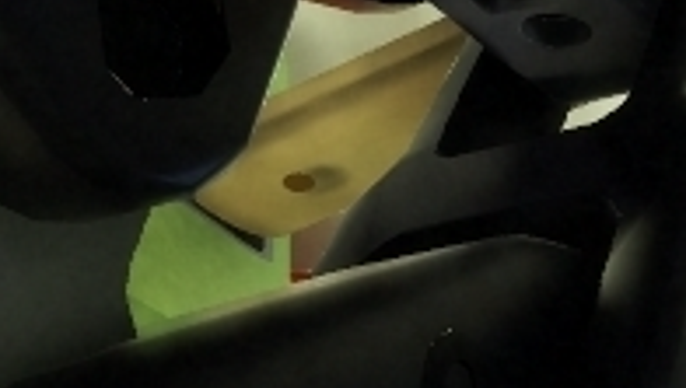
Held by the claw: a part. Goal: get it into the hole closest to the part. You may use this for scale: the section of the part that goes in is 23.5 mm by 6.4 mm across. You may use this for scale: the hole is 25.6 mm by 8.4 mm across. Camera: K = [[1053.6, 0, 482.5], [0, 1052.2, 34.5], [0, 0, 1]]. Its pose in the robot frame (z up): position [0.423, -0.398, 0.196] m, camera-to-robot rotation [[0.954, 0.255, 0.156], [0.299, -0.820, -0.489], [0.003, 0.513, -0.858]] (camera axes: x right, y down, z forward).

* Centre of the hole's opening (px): [213, 197]
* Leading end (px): [216, 197]
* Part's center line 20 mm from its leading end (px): [321, 149]
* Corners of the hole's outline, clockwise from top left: [159, 135], [264, 214], [264, 256], [154, 179]
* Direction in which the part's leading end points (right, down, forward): [-0.84, 0.40, 0.36]
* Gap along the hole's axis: 4 mm
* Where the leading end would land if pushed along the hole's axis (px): [193, 208]
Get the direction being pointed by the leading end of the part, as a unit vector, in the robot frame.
[-0.65, -0.76, -0.11]
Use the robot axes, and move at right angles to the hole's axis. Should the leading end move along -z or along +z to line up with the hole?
-z
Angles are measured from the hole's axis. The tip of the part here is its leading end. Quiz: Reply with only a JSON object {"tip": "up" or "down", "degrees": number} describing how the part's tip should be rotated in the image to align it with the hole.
{"tip": "down", "degrees": 2}
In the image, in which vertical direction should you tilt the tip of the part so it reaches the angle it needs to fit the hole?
Down
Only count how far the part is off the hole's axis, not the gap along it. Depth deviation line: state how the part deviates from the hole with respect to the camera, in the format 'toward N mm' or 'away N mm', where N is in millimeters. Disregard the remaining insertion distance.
toward 6 mm
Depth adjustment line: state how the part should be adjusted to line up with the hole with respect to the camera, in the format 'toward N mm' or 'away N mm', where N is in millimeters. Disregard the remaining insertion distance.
away 6 mm
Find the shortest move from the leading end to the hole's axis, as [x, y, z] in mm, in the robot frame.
[2.2, -2.0, -5.6]
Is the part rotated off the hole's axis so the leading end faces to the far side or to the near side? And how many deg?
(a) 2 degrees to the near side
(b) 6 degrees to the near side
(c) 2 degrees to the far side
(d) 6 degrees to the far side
d
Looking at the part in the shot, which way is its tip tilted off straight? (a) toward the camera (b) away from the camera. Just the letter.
b
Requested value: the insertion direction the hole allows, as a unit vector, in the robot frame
[-0.67, -0.74, 0.00]
